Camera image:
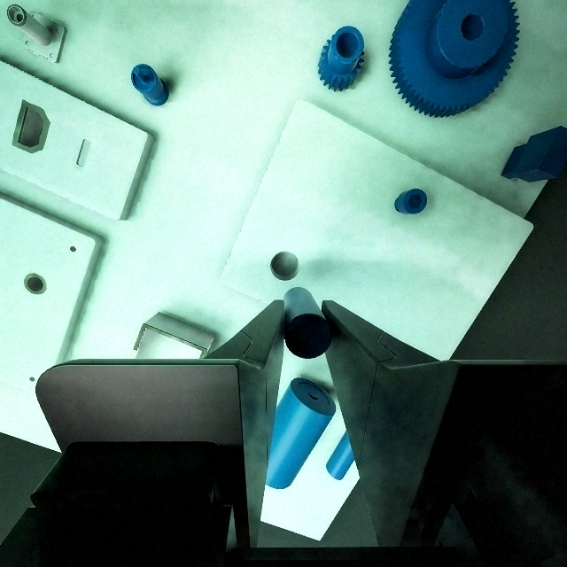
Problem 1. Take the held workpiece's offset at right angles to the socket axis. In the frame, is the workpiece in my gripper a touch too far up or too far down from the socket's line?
down

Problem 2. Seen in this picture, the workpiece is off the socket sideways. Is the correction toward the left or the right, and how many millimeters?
Toward the left, 5.7 mm

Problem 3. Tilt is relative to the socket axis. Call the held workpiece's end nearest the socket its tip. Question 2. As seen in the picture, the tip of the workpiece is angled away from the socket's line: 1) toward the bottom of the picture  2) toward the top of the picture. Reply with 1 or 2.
1

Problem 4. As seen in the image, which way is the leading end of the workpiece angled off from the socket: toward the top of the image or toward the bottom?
bottom
